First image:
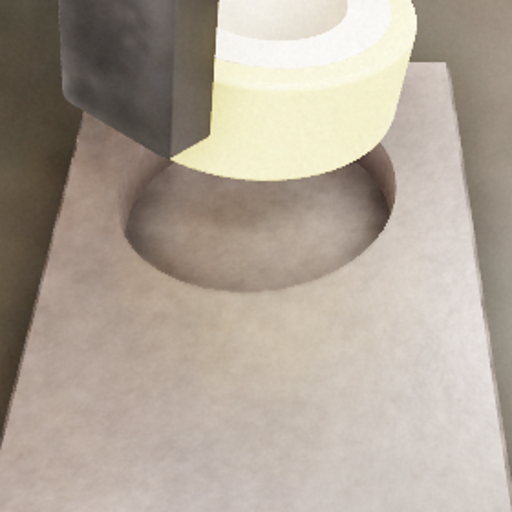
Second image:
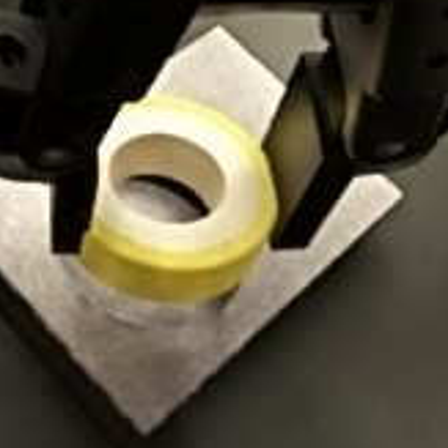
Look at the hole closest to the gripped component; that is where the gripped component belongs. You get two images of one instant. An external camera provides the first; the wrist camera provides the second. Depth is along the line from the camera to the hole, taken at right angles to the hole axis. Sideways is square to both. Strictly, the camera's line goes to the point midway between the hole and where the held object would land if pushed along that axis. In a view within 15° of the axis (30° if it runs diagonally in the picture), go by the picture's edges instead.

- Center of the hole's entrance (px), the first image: (257, 185)
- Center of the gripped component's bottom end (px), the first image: (255, 92)
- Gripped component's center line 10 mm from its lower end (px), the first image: (263, 36)
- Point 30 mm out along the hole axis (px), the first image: (252, 34)
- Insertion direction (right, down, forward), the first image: [0.00, 0.68, 0.74]
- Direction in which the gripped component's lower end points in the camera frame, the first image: [-0.13, 0.71, 0.69]
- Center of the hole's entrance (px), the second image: (148, 239)
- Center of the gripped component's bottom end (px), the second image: (156, 216)
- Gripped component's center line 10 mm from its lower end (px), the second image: (165, 190)
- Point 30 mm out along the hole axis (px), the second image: (192, 172)
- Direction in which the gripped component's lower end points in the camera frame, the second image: [-0.02, 0.53, 0.85]
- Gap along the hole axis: 16 mm
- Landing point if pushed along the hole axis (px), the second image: (135, 249)
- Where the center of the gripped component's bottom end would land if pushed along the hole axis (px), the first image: (257, 166)
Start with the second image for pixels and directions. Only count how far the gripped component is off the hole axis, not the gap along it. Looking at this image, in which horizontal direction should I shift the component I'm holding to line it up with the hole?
To the right.
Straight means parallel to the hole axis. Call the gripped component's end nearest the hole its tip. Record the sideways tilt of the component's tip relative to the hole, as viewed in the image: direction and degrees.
Right, 8°
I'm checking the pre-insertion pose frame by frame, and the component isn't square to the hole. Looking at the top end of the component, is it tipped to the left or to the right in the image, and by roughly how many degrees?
To the left, about 8°
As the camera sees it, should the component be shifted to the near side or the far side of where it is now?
the far side
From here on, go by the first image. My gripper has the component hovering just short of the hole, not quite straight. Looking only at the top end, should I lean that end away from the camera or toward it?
Toward the camera.
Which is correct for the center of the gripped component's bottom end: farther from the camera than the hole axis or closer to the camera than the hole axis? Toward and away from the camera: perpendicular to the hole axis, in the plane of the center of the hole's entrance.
Farther
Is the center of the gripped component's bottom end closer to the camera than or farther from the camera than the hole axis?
Farther
